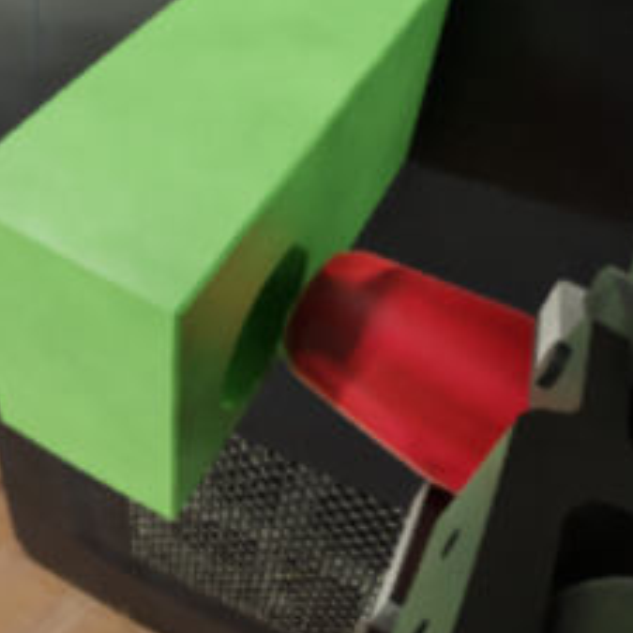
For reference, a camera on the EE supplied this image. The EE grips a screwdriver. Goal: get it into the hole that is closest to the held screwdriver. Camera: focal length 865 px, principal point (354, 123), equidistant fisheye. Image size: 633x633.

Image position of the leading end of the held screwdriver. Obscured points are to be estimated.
(300, 295)
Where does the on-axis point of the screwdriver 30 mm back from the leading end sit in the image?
(475, 396)
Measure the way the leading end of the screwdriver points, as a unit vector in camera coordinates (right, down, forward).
[-0.86, -0.49, 0.13]
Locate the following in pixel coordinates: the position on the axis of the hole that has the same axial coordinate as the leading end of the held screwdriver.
(284, 333)
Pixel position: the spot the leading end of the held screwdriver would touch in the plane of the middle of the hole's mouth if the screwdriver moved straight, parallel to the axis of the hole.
(283, 287)
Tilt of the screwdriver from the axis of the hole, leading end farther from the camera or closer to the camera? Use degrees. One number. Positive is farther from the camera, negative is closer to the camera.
-6
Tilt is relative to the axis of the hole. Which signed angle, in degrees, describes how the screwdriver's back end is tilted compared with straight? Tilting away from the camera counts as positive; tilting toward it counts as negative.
+6°
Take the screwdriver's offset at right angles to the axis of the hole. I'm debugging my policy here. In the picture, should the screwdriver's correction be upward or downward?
Downward
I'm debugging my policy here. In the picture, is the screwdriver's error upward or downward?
Upward
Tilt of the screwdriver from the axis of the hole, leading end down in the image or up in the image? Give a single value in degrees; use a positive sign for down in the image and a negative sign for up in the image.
-6
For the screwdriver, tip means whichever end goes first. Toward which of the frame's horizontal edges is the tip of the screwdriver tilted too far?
Toward the top edge
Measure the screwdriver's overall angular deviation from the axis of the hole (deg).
9°
